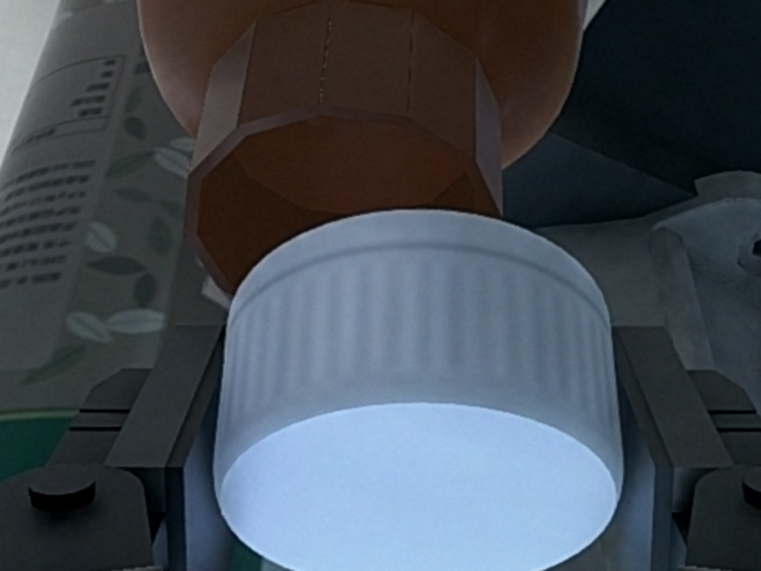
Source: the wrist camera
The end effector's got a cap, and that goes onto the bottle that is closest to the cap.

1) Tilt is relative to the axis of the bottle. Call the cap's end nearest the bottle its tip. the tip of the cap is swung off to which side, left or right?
left
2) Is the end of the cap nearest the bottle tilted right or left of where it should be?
left
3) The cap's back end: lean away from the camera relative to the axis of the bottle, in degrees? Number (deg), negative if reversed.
7
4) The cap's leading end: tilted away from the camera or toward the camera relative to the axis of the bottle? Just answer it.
Toward
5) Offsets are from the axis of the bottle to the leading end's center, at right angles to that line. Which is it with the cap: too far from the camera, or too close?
Too far from the camera, 6.0 mm.
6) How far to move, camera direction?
6.0 mm toward the camera.
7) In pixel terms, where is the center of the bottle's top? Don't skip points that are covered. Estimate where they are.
[341, 226]
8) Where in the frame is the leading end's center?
[419, 320]
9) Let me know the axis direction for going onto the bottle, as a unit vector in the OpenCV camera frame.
[0.01, -0.66, 0.75]
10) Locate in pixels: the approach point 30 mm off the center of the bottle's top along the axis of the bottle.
[318, 468]
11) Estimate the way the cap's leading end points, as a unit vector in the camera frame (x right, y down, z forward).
[-0.01, -0.75, 0.67]
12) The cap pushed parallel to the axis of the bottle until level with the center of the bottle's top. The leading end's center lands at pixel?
[421, 271]
